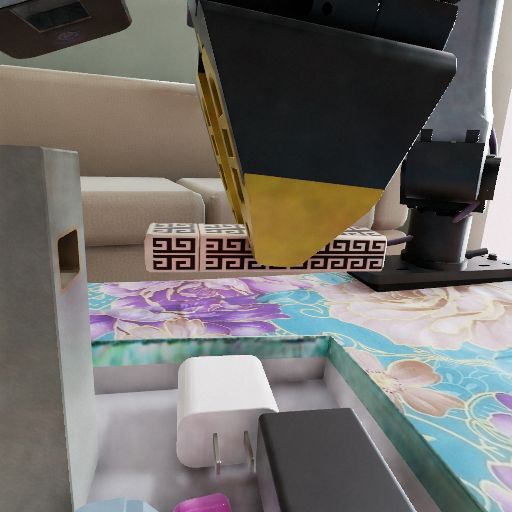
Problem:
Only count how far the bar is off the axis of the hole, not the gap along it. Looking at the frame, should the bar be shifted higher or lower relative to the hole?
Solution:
Lower
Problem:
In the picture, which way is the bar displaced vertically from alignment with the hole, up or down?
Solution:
Up
